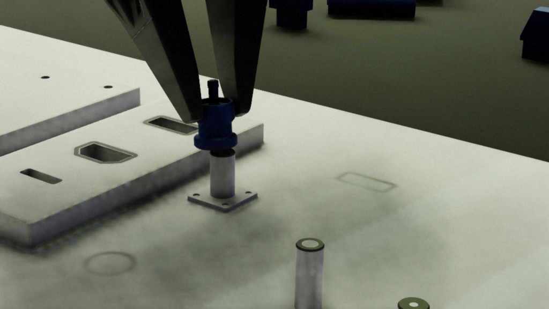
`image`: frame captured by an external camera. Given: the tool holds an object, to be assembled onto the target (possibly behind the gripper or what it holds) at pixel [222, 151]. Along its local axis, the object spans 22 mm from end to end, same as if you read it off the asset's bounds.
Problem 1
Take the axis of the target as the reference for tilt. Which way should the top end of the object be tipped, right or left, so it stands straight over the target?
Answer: It should be tipped right.

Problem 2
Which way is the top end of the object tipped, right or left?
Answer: It's tipped left.

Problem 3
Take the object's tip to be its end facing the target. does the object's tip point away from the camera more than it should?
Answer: no

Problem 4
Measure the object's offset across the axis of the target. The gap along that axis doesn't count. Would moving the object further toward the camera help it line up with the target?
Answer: Yes

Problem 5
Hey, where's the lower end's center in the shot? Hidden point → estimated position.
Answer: (215,145)

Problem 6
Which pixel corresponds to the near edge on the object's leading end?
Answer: (215,150)

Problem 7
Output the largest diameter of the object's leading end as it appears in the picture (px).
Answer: 43

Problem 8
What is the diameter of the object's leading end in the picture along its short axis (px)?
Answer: 11

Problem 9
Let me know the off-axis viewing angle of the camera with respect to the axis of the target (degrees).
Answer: 69

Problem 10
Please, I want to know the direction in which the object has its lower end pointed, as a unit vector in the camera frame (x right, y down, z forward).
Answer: [0.03, 0.96, 0.27]

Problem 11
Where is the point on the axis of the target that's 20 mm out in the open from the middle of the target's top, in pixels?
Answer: (222,93)

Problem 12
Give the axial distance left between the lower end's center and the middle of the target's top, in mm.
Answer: 1.4

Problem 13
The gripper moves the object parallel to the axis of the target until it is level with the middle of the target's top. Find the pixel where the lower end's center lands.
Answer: (215,149)

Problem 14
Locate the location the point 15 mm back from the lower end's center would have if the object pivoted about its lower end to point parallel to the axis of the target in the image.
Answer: (215,101)
